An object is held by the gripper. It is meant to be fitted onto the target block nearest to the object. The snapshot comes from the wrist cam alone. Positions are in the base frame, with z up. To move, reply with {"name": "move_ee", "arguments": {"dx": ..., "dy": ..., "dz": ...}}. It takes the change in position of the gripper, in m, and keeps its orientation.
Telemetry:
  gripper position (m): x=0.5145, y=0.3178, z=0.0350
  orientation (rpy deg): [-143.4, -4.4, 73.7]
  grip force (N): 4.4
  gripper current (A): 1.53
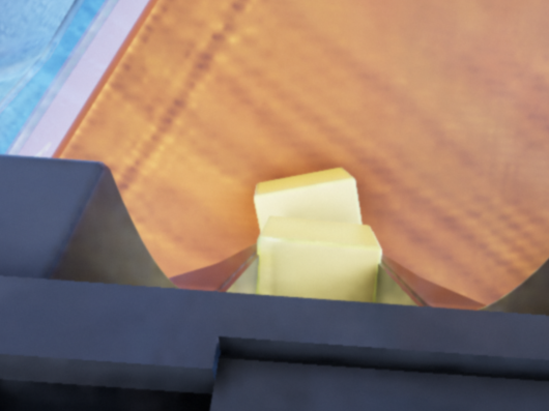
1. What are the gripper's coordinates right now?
x=0.5145, y=0.3178, z=0.0350

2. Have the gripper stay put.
{"name": "move_ee", "arguments": {"dx": 0.0000, "dy": 0.0000, "dz": 0.0000}}
